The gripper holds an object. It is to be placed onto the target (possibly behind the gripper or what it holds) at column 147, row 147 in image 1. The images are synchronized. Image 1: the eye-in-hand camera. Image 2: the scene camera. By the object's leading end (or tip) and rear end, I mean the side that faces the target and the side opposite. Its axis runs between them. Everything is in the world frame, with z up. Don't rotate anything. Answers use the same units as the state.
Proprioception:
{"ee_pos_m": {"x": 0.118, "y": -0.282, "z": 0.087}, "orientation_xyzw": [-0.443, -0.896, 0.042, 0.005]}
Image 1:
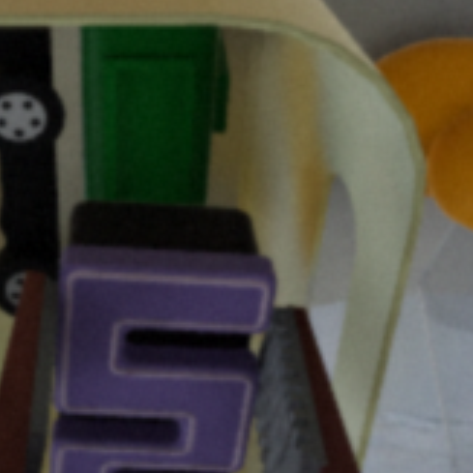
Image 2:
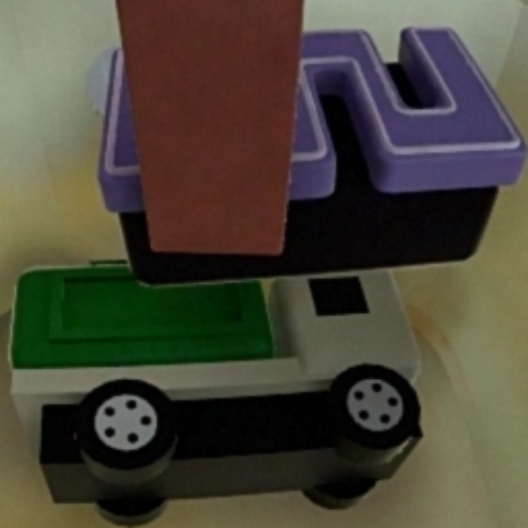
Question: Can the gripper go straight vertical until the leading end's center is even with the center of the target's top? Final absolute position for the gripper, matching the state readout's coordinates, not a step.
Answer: {"x": 0.118, "y": -0.282, "z": 0.061}
